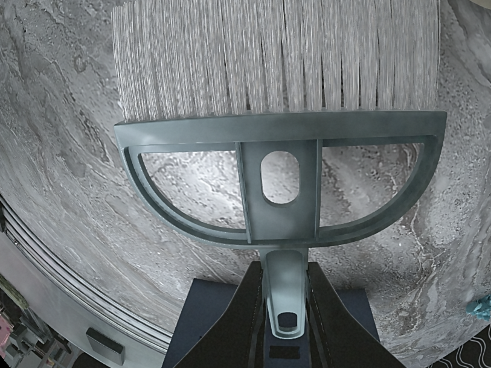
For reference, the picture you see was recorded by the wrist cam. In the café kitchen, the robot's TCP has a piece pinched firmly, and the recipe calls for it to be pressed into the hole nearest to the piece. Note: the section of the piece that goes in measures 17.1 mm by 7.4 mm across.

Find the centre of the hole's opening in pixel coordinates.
(284,352)
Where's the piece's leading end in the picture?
(288,333)
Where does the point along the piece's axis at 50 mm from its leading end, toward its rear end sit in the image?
(284,285)
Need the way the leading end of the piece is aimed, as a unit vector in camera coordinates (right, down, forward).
[0.05, 0.94, 0.33]
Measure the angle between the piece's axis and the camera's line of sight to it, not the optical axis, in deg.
25 degrees
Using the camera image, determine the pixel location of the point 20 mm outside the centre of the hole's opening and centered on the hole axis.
(287,340)
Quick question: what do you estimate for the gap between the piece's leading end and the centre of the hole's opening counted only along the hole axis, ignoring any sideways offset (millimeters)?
25.6 mm
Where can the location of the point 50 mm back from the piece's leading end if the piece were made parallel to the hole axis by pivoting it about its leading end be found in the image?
(299,283)
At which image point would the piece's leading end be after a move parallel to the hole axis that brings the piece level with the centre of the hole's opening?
(285,350)
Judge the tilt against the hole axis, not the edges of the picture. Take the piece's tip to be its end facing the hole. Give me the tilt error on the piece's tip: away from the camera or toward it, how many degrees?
Away from the camera, 3°
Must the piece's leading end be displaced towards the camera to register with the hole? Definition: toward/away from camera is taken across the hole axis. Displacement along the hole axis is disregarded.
Yes
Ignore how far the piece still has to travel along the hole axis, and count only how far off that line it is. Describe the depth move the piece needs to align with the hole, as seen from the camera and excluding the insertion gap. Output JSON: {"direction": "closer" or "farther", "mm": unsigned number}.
{"direction": "closer", "mm": 1.8}
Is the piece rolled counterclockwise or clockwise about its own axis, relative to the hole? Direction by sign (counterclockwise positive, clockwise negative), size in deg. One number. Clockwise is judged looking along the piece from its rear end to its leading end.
1
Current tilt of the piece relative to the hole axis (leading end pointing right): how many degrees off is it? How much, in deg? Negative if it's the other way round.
7
